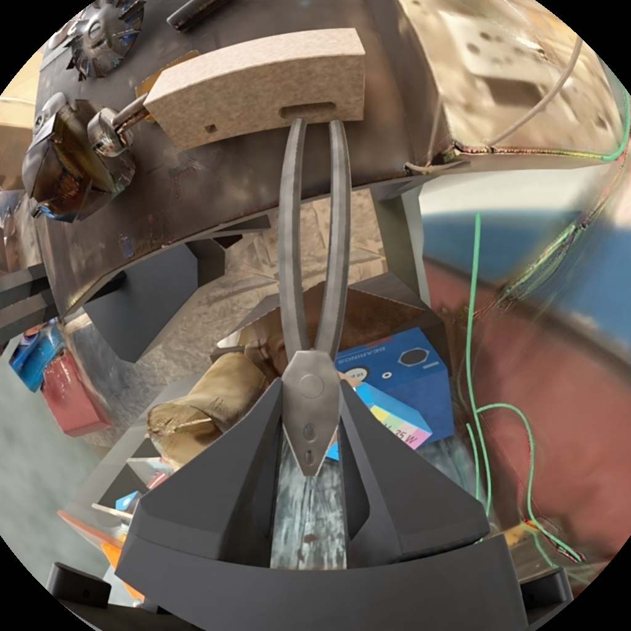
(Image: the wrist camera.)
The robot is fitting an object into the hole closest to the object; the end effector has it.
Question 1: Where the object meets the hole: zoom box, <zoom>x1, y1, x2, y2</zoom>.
<zoom>130, 30, 430, 330</zoom>
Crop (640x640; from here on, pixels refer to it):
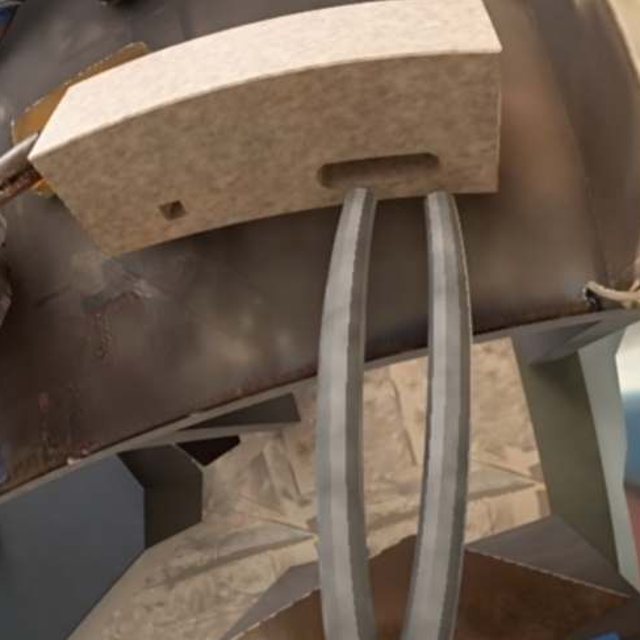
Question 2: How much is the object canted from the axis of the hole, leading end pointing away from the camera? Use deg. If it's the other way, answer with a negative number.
-6.6
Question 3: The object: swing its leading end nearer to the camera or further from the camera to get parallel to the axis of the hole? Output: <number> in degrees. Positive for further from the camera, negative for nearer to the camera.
6.6
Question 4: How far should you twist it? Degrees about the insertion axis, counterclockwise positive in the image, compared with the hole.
+8.3
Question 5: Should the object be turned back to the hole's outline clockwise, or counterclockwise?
counterclockwise
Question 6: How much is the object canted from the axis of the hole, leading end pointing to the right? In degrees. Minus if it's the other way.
3.6
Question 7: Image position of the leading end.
[400, 197]
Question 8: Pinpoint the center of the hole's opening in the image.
[378, 170]
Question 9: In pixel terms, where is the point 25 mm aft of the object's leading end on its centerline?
[398, 278]
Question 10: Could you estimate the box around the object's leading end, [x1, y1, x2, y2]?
[346, 186, 454, 208]
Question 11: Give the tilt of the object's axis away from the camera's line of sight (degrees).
47.5
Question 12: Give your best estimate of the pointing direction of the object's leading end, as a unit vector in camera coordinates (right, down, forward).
[0.03, -1.00, 0.01]
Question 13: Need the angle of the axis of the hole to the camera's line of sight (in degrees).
38.1
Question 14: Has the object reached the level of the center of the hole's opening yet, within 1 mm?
No
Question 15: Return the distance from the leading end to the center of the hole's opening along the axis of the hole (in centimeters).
1.14
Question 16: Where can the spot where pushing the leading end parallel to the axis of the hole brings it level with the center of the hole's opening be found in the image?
[398, 169]
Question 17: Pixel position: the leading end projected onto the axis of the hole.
[379, 198]
